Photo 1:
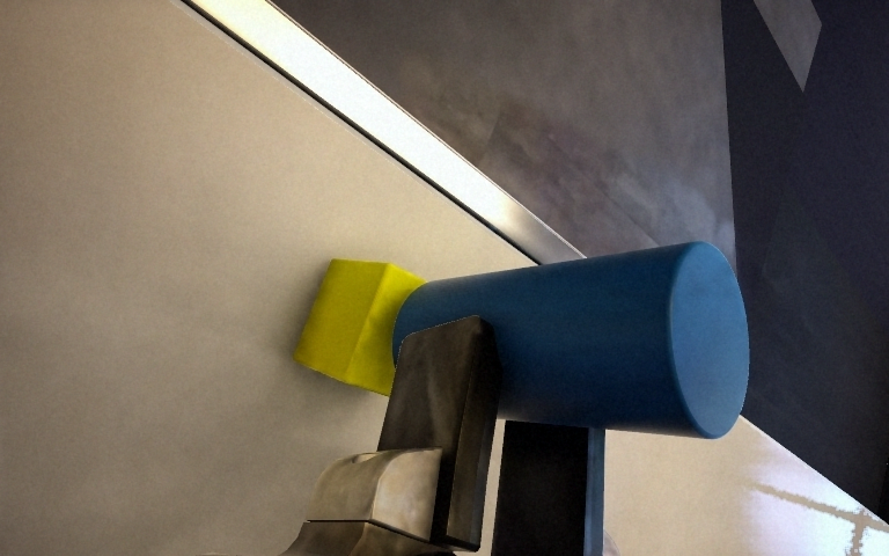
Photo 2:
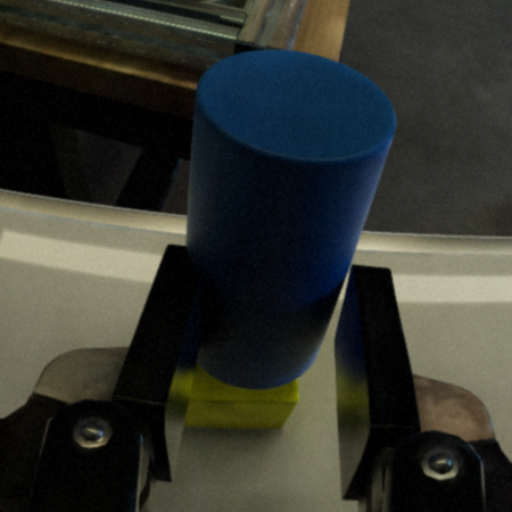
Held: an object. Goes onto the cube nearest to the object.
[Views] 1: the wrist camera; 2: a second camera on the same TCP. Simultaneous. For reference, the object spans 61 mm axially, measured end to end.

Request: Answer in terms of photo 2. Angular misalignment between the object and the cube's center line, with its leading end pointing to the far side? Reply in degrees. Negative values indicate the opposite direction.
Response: -10
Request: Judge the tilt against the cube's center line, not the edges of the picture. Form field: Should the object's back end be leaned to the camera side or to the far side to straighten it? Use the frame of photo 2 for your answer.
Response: The back end should be leaned 10° to the camera side.
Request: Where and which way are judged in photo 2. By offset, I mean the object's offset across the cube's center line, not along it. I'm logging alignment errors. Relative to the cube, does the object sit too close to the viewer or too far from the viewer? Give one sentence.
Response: It sits too far from the viewer.
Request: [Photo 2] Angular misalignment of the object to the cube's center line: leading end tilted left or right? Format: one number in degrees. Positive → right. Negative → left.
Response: 0
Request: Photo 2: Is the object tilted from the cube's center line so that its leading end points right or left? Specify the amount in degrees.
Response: 0°
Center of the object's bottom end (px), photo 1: (442, 345)
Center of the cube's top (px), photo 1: (415, 340)
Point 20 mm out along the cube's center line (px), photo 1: (472, 354)
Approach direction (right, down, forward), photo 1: [-0.62, -0.06, 0.78]
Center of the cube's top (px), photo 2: (234, 343)
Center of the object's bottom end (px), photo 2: (252, 330)
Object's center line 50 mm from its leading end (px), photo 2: (290, 154)
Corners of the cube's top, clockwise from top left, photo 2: (175, 285), (294, 290), (300, 402), (168, 399)
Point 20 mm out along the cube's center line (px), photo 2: (241, 306)
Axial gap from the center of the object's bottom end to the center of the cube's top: 6 mm
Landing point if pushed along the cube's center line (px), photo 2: (250, 340)
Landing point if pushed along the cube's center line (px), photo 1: (427, 341)
